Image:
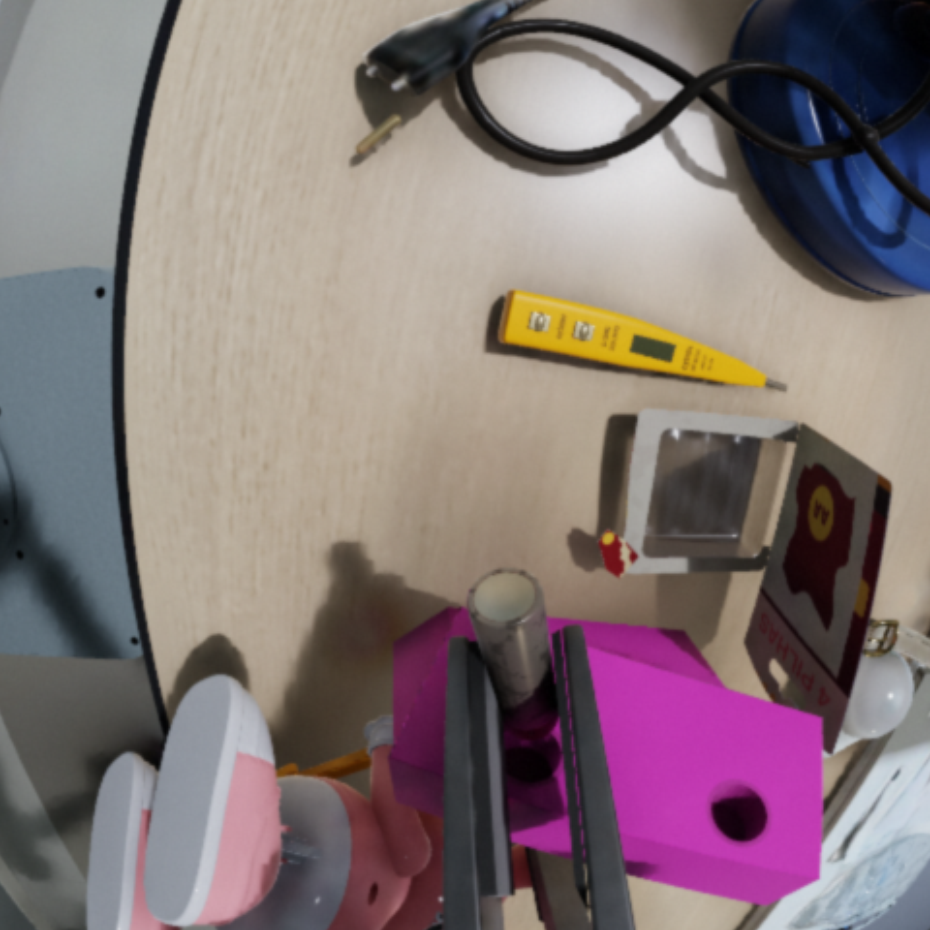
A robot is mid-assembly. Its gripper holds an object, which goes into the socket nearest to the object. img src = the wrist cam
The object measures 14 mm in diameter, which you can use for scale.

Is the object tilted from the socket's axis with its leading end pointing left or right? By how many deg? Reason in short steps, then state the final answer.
Leading end at [531, 717]
50 mm back along its center line: [504, 596]
If it were straight, that would be at [569, 583]
The difference has a component of 57.9 px left
At about 5.5 px/mm, that's 57.9 / 5.5 = 10.5 mm
Its rear end leans asin(10.5 / 50) = 12° that way, so its leading end points right
So: 12 degrees right

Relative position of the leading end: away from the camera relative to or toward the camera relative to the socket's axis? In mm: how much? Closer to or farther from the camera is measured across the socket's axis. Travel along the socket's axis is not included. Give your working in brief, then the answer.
Leading end at [531, 717], socket at [528, 752]
Gap along the axis ≈ 10.6 mm
Pushed straight in, it lands at [526, 737]
Its miss has a component of 14.1 px away from the camera
Scale that way ≈ 3.31 px/mm
Offset = 14.1 / 3.31 = 4.3 mm
So: 4.3 mm away

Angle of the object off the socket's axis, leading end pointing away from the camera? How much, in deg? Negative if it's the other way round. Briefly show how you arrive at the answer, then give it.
Leading end at [531, 717]
50 mm back along its center line: [504, 596]
If it were straight, that would be at [569, 583]
The difference has a component of 25.2 px toward the camera
At about 4.05 px/mm, that's 25.2 / 4.05 = 6.2 mm
Its rear end leans asin(6.2 / 50) = 7° that way, so its leading end points away from the camera
So: 7
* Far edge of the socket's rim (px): [536, 725]
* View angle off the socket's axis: 27 degrees
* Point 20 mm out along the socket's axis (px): [540, 715]
